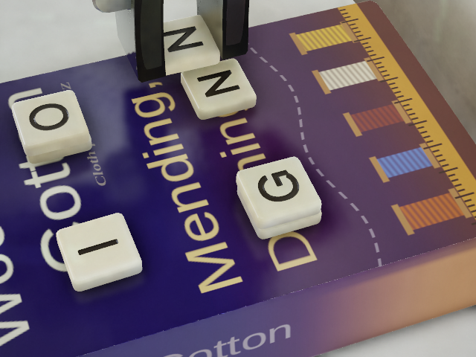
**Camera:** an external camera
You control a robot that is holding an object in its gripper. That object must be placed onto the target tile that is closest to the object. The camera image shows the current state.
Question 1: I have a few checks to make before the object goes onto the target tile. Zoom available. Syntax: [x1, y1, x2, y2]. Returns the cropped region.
[50, 0, 330, 280]
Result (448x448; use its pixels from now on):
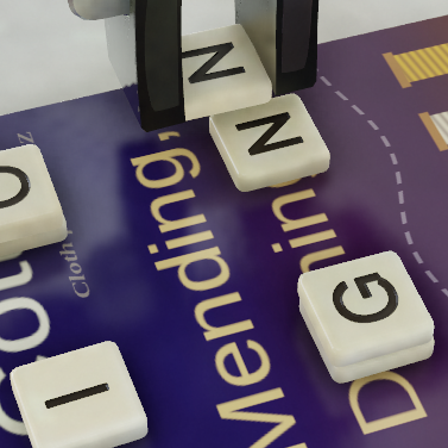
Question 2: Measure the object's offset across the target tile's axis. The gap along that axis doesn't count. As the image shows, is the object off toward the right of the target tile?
No
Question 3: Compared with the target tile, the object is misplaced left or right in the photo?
Left
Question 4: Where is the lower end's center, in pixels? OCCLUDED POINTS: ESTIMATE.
[211, 78]
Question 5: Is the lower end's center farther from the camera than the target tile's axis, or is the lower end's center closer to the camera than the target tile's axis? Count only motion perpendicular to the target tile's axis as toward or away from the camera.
farther
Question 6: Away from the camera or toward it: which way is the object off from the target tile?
away
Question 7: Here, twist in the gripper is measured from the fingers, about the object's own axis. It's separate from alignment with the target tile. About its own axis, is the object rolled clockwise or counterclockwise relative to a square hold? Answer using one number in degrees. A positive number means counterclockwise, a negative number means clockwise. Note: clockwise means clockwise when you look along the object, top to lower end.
-2.6
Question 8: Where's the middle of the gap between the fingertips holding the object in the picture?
[209, 72]
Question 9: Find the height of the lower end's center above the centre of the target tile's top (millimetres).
7
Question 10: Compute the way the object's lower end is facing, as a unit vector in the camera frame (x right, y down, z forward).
[-0.04, 0.62, 0.78]
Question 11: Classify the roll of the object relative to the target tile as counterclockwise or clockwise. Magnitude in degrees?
1.5 deg clockwise
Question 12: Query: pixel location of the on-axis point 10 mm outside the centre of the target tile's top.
[270, 95]
